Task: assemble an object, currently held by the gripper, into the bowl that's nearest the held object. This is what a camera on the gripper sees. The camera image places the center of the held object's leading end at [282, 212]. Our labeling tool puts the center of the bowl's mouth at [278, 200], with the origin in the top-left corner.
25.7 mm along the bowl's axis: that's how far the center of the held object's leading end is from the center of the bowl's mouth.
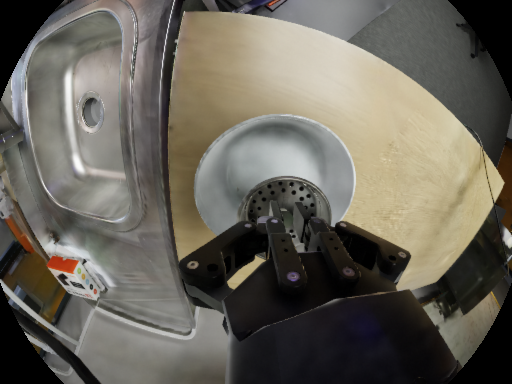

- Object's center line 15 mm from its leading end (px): [284, 220]
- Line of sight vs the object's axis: 26°
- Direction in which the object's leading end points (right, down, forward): [0.04, -0.33, 0.94]
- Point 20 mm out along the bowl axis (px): [280, 211]
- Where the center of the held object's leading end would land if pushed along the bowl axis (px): [279, 197]
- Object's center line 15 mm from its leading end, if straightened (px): [284, 223]
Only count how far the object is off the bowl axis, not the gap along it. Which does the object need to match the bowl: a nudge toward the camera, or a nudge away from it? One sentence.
It needs a nudge away from the camera.
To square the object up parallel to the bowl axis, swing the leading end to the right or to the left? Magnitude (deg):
0°
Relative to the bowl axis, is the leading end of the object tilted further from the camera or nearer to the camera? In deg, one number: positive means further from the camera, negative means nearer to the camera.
+13
